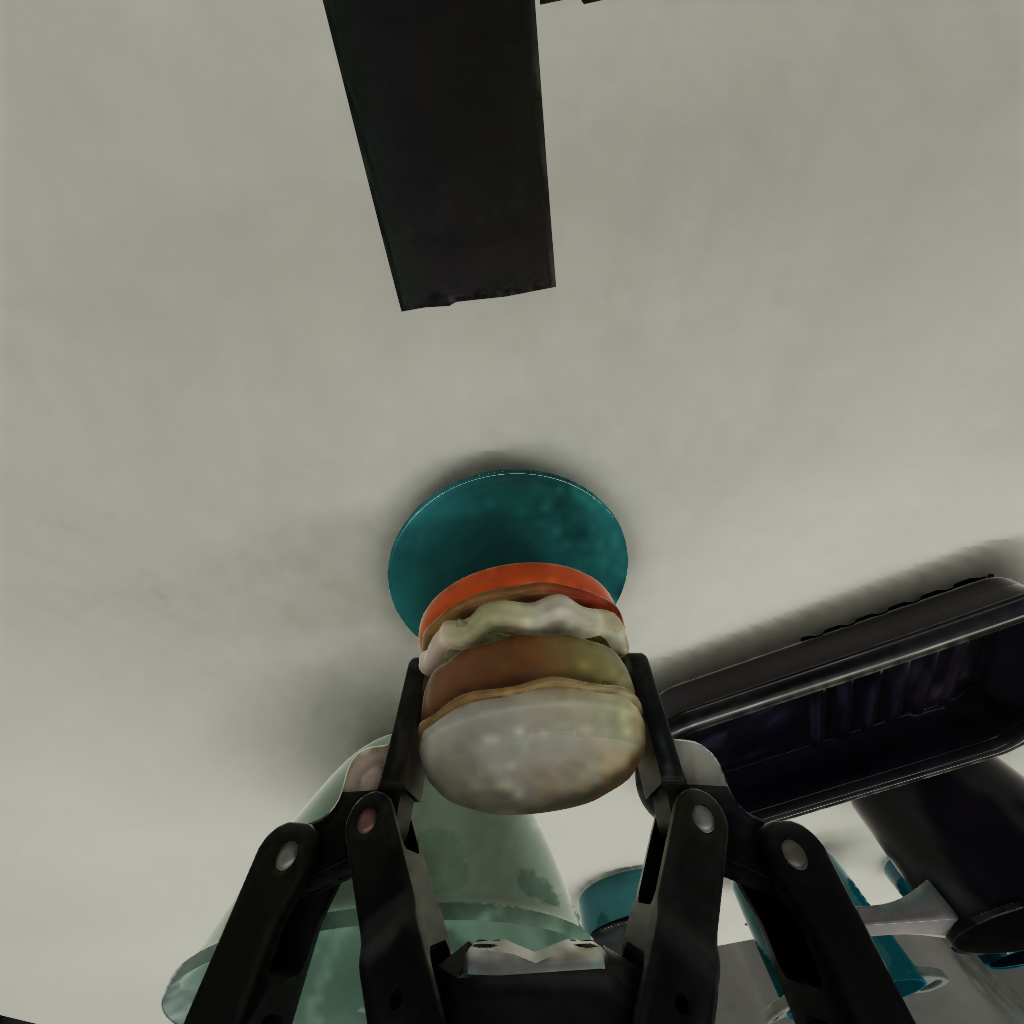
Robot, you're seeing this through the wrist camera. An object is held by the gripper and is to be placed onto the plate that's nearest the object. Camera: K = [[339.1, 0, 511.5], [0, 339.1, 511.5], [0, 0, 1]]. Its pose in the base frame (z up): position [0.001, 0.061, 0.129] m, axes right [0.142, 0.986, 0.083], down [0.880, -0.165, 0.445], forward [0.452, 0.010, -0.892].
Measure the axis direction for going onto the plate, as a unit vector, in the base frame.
[0.00, 0.00, -1.00]
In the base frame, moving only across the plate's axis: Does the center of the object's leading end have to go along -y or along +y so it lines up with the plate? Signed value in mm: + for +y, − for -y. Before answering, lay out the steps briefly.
Move right ≈ -0.7 mm, along [0.04, 1.00, 0.00]
Move to the far side ≈ -9.8 mm, along [1.00, -0.04, 0.00]
y: -0.7 × 1.0 + -9.8 × -0.04 = -0.3 mm
Answer: -0.3
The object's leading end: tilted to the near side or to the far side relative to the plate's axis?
near side
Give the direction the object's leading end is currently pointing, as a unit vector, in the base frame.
[-0.25, 0.01, -0.97]
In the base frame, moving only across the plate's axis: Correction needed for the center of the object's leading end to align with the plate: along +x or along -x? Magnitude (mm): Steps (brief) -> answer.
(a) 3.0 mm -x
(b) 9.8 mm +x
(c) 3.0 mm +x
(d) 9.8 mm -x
Move right ≈ -0.7 mm, along [0.04, 1.00, 0.00]
Move to the far side ≈ -9.8 mm, along [1.00, -0.04, 0.00]
x: -0.7 × 0.04 + -9.8 × 1.0 = -9.8 mm
Answer: d
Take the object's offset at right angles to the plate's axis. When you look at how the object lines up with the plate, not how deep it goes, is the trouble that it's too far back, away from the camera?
Yes
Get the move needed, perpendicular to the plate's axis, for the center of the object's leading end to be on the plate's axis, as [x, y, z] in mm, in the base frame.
[-9.9, -0.3, 0.0]
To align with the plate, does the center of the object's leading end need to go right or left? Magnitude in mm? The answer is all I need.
0.7 mm left
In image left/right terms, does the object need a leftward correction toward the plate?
Yes
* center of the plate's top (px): (511, 583)
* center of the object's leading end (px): (517, 620)
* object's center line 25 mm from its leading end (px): (525, 682)
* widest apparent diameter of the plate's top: 241 px
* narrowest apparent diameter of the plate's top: 193 px
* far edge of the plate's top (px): (522, 665)
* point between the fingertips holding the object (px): (525, 646)
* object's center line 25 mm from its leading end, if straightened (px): (524, 672)
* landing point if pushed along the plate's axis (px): (515, 601)
